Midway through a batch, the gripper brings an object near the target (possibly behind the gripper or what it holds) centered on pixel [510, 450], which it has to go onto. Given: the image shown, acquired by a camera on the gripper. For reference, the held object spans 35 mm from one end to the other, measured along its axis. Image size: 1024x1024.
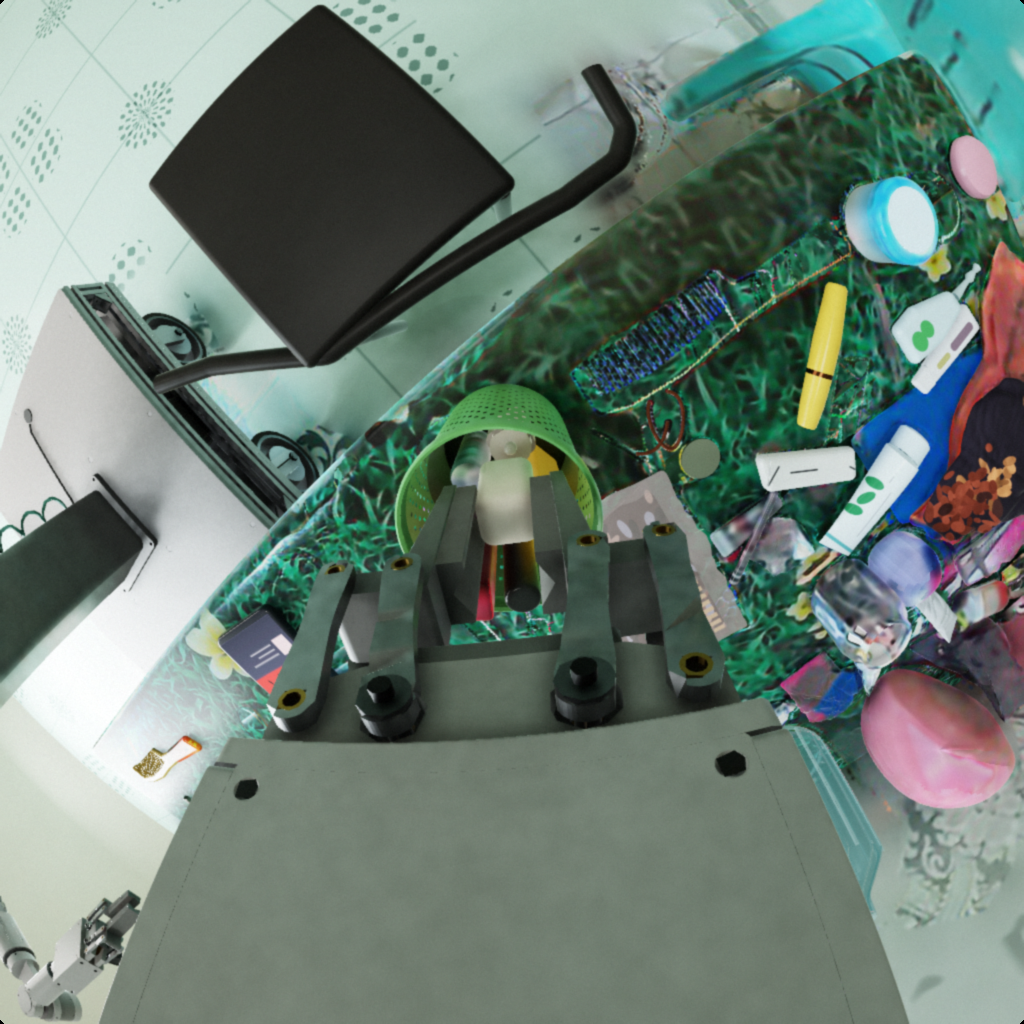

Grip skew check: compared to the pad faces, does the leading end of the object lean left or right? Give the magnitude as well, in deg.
0 degrees
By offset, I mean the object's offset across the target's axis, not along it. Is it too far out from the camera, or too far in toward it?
Too far out from the camera, 1.8 mm.
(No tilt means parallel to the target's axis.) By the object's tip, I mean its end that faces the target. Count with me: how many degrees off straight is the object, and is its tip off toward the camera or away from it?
4 degrees, toward the camera.
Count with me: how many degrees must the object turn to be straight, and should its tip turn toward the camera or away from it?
4 degrees, away from the camera.
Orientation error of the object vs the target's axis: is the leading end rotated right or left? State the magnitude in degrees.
Left, 1 degree
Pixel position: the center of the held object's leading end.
[507, 481]
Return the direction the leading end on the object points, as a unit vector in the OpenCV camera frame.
[0.00, -0.48, 0.88]
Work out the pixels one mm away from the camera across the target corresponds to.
2.0
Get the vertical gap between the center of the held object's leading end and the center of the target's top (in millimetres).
36.5 mm
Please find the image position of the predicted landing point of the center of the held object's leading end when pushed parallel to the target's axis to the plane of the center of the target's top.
[509, 453]
